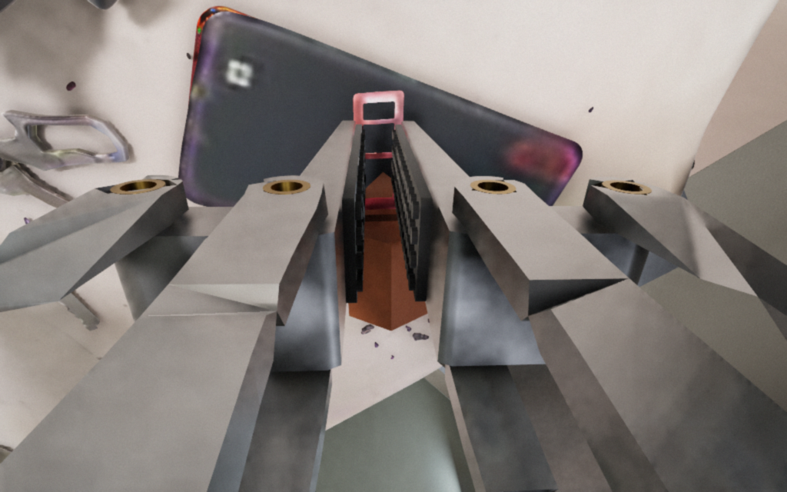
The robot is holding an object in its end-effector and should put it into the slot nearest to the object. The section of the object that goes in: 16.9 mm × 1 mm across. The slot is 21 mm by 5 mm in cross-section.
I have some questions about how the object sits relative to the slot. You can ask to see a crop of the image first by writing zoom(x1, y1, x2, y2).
zoom(290, 80, 490, 280)
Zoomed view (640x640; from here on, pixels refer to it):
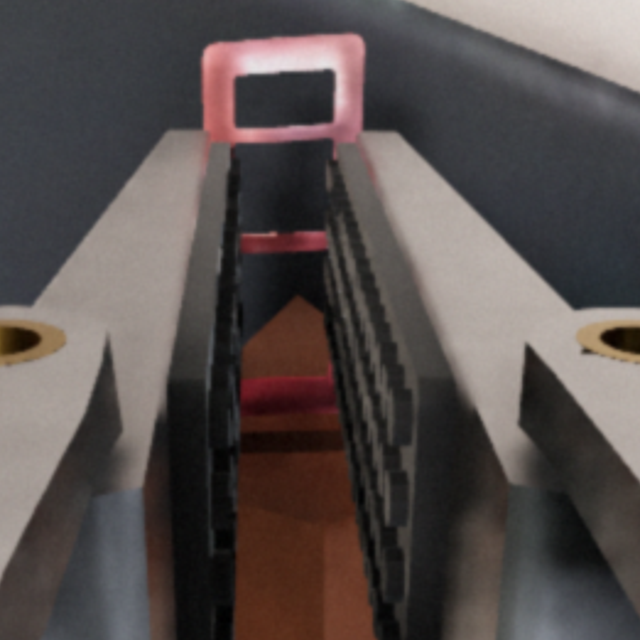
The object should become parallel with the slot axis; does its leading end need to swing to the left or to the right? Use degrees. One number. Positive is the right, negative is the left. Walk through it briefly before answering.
Leading end at [279, 416]
30 mm back along its center line: [273, 134]
If it were straight, that would be at [275, 144]
The difference has a component of 1.8 px to the left
At about 9.96 px/mm, that's 1.8 / 9.96 = 0.2 mm
Its back end leans asin(0.2 / 30) = 0° that way
Final answer: 0
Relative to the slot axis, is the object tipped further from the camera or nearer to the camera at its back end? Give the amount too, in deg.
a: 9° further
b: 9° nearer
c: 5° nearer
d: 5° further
a
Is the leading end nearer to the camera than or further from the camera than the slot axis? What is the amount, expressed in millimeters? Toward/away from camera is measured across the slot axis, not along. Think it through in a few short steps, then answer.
Leading end at [279, 416], slot at [314, 440]
Gap along the axis ≈ 2.0 mm
Pushed straight in, it lands at [280, 432]
Its miss has a component of 8.9 px further from the camera
Scale that way ≈ 4.27 px/mm
Offset = 8.9 / 4.27 = 2.1 mm
Final answer: further, 2.1 mm
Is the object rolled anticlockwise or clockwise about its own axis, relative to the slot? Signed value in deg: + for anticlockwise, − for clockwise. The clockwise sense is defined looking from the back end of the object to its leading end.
-1
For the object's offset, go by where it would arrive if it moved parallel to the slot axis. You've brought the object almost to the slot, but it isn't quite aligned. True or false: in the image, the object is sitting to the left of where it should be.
True
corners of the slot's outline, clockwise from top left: [220, 432], [405, 427], [411, 449], [219, 454]
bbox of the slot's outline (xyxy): [219, 427, 411, 454]
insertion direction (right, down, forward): [-0.01, 0.84, 0.54]
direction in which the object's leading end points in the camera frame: [0.00, 0.92, 0.39]
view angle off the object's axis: 72°
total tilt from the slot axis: 9°
